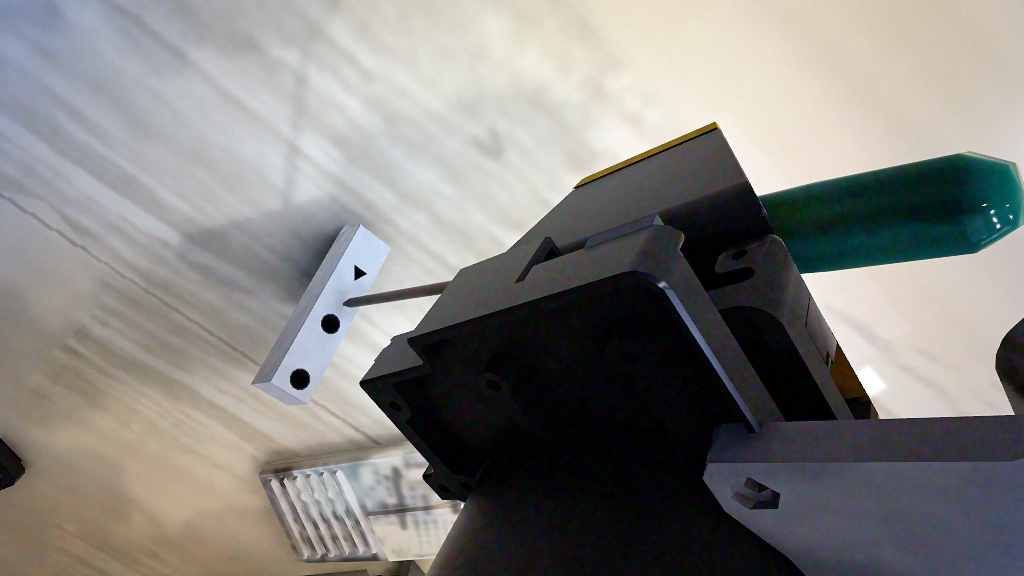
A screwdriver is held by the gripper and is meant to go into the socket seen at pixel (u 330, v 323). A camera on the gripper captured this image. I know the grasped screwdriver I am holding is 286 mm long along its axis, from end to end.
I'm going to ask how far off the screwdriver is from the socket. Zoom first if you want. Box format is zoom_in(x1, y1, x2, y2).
zoom_in(310, 260, 410, 360)
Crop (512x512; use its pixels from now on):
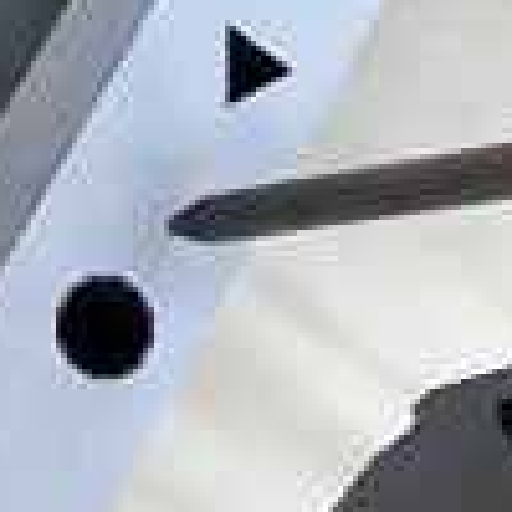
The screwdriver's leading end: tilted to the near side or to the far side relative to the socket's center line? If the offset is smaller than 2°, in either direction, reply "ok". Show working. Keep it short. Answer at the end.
Leading end at x=171, y=226
50 mm back along its center line: x=419, y=185
If it were straight, that would be at x=441, y=151
The difference has a component of 28.2 px to the near side
At about 9.69 px/mm, that's 28.2 / 9.69 = 2.9 mm
Its tail end leans asin(2.9 / 50) = 3° that way, so its leading end points to the far side
Final answer: far side
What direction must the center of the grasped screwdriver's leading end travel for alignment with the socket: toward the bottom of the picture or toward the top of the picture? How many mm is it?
8.0 mm down
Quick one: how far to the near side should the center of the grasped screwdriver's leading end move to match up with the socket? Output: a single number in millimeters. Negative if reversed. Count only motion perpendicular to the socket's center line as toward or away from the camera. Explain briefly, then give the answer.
Leading end at x=171, y=226, socket at x=105, y=327
Gap along the axis ≈ 1.2 mm
Pushed straight in, it lands at x=165, y=227
Its miss has a component of 83.8 px to the far side
Scale that way ≈ 9.29 px/mm
Offset = 83.8 / 9.29 = 9.0 mm
Final answer: +9.0
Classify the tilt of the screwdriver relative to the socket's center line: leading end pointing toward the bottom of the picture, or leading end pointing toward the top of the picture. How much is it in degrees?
3° up
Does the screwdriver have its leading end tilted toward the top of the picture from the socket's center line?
yes
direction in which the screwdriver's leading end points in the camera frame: [-0.63, 0.09, 0.77]
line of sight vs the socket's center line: 27°
